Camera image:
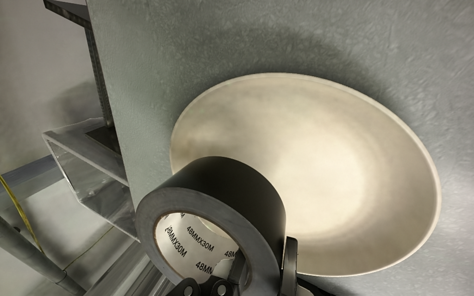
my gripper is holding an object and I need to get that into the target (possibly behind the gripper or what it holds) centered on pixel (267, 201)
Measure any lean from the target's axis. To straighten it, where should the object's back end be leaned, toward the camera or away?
It should be leaned away from the camera.

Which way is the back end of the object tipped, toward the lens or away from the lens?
Toward the lens

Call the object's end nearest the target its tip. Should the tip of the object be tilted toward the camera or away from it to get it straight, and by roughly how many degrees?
Toward the camera, 10°

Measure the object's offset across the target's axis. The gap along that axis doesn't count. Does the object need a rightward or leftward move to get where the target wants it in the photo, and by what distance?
Rightward, 35.7 mm

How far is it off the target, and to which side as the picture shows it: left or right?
35.7 mm to the left

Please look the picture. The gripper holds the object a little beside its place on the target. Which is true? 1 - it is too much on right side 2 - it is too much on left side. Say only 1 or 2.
2
